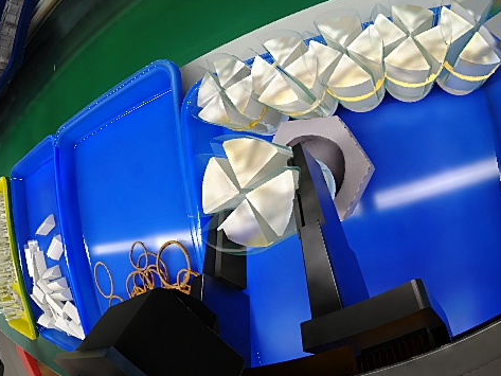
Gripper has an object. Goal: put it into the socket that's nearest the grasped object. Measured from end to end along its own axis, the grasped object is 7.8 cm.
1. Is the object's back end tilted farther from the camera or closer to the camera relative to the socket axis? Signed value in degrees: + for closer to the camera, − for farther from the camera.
-1
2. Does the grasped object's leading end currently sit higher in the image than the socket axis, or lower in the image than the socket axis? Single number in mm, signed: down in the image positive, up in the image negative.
11.1
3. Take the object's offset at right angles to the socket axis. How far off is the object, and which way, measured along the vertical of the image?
11.1 mm toward the bottom
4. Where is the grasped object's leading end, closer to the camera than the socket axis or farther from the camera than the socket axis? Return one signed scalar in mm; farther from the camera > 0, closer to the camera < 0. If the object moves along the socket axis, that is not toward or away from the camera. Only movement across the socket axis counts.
0.7
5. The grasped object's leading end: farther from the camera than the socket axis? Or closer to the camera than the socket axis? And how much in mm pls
0.7 mm farther
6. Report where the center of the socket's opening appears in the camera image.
(310, 169)
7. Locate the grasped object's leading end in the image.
(305, 188)
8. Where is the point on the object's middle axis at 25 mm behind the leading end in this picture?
(288, 189)
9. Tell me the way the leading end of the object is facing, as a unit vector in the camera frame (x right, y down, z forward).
[0.41, 0.02, 0.91]
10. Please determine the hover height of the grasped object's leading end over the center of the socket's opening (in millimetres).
8.1
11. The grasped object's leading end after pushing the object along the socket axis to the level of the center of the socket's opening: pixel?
(309, 188)
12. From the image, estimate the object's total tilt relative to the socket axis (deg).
2
